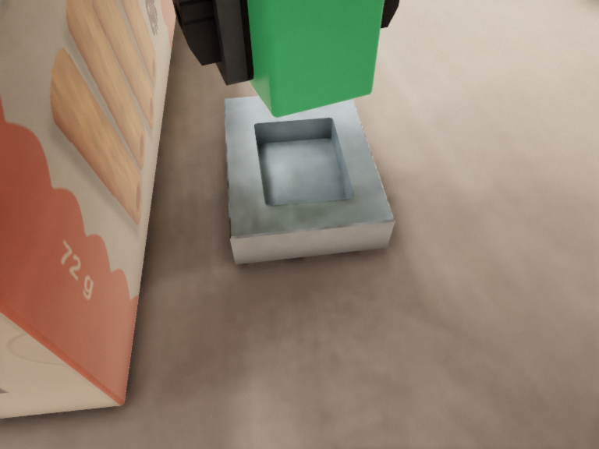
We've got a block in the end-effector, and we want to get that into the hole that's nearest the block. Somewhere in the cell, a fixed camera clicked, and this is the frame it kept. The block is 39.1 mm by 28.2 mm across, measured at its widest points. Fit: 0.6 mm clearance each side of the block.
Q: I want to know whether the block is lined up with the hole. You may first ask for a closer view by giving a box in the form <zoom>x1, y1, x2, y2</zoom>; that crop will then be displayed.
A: <zoom>100, 0, 430, 330</zoom>
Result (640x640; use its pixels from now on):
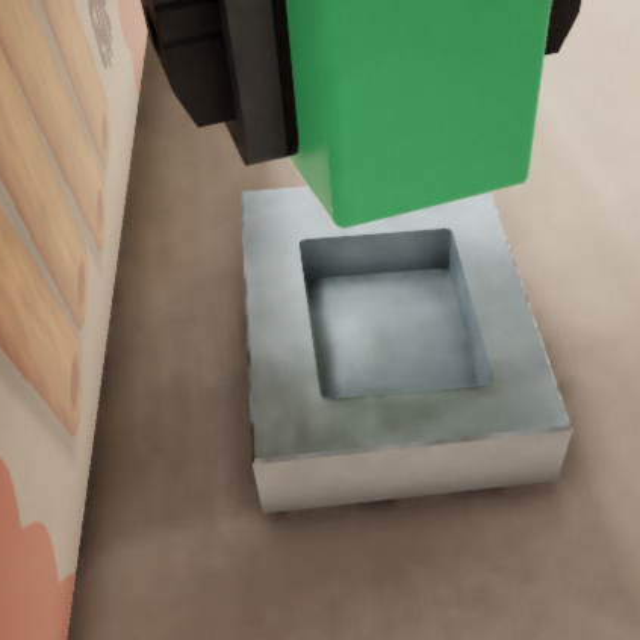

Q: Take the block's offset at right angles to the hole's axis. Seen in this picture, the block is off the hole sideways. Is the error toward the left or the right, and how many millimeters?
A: Toward the left, 2.0 mm

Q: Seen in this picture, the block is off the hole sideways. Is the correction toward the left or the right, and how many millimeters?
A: Toward the right, 2.0 mm

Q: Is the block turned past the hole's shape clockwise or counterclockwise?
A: counterclockwise

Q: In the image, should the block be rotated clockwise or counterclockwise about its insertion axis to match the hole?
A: clockwise

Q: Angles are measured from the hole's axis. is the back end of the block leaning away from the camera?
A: yes

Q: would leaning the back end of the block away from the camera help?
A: no

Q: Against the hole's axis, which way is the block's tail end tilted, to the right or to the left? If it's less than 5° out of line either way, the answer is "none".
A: none

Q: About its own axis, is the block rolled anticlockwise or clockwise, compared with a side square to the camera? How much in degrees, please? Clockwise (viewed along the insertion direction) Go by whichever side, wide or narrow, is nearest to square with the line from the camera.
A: 22° anticlockwise

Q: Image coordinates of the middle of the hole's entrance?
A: [389, 306]

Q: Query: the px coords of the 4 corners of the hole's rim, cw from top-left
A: [299, 239], [451, 227], [495, 384], [316, 402]

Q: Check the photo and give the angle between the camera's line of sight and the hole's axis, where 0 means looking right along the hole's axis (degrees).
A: 46

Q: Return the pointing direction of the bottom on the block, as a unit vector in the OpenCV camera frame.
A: [0.02, 0.65, 0.76]

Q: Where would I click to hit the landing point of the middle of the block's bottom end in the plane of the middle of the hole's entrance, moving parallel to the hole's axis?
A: [378, 309]

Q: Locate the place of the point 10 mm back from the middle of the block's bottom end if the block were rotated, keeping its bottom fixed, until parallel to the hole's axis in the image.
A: [377, 73]
